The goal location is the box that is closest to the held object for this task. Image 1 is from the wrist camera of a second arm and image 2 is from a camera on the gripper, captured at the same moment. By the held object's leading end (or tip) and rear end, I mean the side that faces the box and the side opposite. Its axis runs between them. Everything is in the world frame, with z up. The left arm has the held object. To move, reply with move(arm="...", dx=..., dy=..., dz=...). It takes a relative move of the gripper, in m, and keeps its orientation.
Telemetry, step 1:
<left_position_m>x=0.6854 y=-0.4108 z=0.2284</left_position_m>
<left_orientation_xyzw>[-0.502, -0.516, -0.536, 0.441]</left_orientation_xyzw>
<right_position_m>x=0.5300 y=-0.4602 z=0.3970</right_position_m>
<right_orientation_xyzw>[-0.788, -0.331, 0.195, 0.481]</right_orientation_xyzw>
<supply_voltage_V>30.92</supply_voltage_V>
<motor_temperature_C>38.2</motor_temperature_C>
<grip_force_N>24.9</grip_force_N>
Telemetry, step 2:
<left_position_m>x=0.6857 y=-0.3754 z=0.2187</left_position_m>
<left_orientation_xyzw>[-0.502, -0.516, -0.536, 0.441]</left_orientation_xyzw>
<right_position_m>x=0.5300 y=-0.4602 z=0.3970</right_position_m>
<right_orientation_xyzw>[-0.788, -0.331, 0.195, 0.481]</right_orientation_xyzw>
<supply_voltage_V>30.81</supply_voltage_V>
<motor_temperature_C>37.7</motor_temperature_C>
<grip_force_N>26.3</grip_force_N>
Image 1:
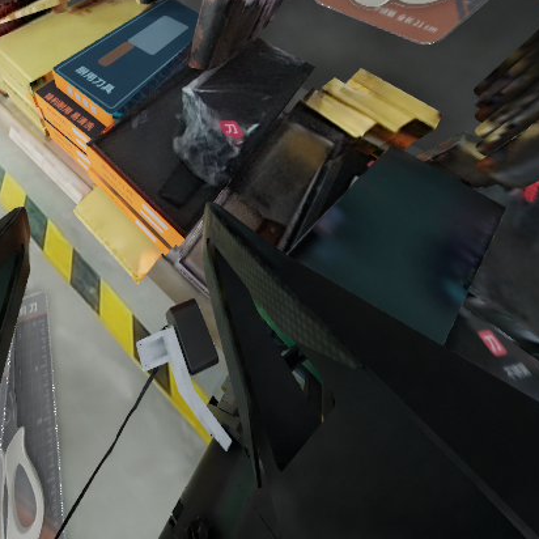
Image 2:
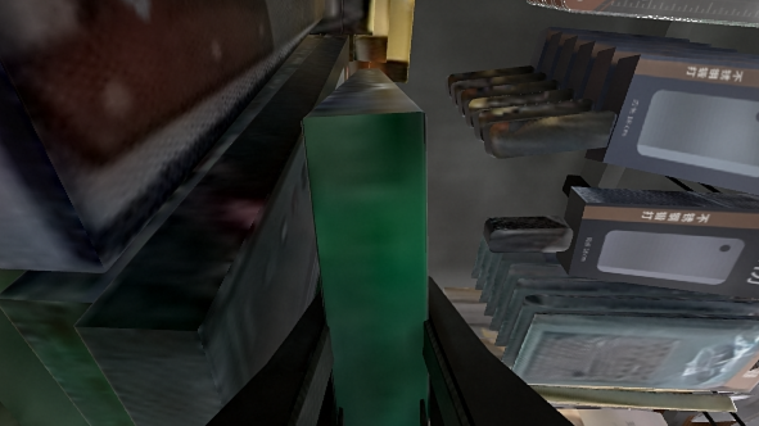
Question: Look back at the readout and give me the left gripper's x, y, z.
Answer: x=0.6857 y=-0.3754 z=0.2187
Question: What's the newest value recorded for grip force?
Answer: 26.3 N
